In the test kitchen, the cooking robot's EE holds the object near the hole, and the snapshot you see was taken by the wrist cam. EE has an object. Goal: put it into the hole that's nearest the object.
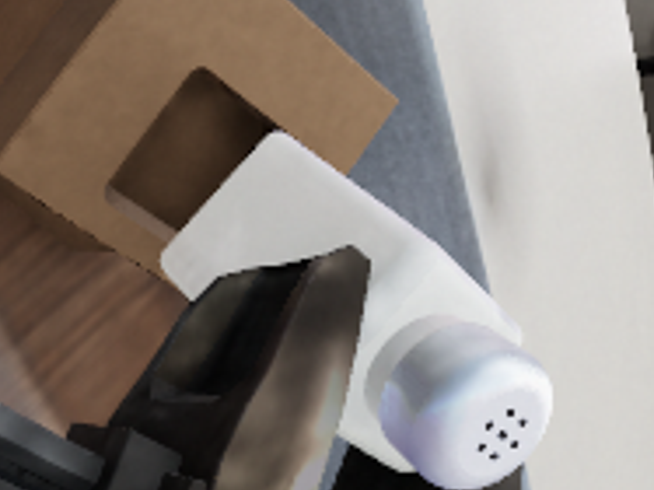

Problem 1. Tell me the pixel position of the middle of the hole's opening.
(209, 174)
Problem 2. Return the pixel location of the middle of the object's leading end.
(272, 242)
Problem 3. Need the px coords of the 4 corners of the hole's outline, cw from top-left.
(198, 61), (312, 152), (221, 276), (96, 196)
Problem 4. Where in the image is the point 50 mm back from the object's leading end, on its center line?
(398, 351)
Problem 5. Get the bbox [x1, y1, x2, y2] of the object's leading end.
[152, 124, 378, 348]
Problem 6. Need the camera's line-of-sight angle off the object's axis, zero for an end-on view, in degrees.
30°
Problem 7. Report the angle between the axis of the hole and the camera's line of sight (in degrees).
27°
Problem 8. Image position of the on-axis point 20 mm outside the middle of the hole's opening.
(242, 202)
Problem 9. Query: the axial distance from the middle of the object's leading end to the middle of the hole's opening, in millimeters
28.9 mm
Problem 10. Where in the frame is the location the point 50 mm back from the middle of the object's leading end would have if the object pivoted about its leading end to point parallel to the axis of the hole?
(411, 357)
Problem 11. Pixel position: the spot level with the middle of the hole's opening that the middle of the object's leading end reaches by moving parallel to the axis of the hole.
(220, 198)
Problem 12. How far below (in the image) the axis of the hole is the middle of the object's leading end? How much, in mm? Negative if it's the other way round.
6.2
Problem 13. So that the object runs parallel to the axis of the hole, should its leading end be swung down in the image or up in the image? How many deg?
up, 2°
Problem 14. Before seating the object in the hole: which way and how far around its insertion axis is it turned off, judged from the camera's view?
clockwise 6°
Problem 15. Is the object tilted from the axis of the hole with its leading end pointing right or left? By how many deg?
right, 3°
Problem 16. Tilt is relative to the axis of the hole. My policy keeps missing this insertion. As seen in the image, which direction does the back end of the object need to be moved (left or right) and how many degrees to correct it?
Right, 3 degrees
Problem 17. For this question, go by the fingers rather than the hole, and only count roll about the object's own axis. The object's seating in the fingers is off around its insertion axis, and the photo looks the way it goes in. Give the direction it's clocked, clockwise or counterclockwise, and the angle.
clockwise, 5°
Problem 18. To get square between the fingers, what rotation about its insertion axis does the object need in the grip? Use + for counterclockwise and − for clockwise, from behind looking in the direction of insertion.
5°
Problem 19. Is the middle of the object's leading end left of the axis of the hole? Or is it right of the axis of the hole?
right
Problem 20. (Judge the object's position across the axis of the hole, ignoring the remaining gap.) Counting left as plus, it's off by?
-2.5 mm
